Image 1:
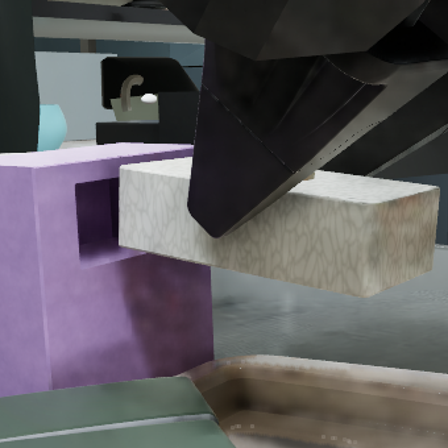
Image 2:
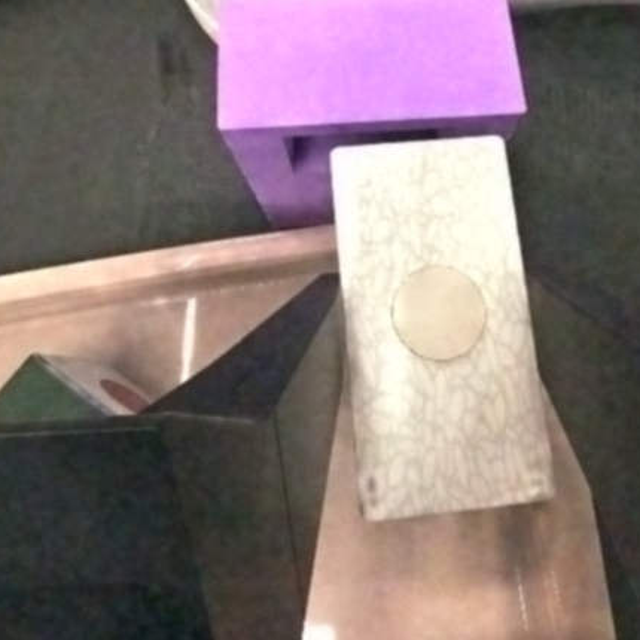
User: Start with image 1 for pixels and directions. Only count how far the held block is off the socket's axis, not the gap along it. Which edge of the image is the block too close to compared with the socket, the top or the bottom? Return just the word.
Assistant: top
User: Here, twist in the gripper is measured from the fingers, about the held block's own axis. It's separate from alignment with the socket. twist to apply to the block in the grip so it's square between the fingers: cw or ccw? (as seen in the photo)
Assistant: ccw
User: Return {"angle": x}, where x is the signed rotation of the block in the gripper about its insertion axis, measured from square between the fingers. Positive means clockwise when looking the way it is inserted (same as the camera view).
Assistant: {"angle": 4.0}
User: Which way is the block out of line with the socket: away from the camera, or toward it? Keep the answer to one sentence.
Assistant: It is out of line away from the camera.
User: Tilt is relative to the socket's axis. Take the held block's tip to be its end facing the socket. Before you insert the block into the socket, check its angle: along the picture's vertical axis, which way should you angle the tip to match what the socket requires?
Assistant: Down
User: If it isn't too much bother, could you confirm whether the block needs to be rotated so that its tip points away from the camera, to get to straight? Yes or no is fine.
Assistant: Yes
